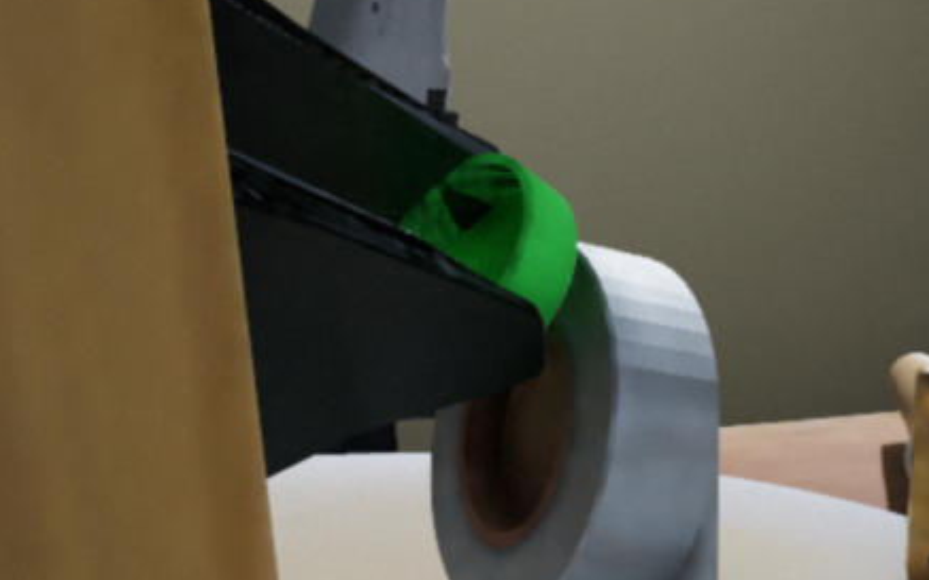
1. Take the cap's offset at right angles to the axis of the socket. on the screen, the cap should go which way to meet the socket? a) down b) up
a
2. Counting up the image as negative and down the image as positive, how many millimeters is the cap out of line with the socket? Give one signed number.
-22.4 mm
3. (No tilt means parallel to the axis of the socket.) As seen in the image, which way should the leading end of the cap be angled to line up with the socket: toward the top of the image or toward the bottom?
top
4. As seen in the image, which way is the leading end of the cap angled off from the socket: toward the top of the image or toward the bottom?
bottom
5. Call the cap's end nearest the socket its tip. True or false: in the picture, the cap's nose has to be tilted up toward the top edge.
True
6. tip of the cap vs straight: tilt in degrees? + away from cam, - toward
+14°
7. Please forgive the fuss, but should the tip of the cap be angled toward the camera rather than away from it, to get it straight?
Yes
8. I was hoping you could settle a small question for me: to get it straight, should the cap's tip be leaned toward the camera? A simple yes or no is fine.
Yes
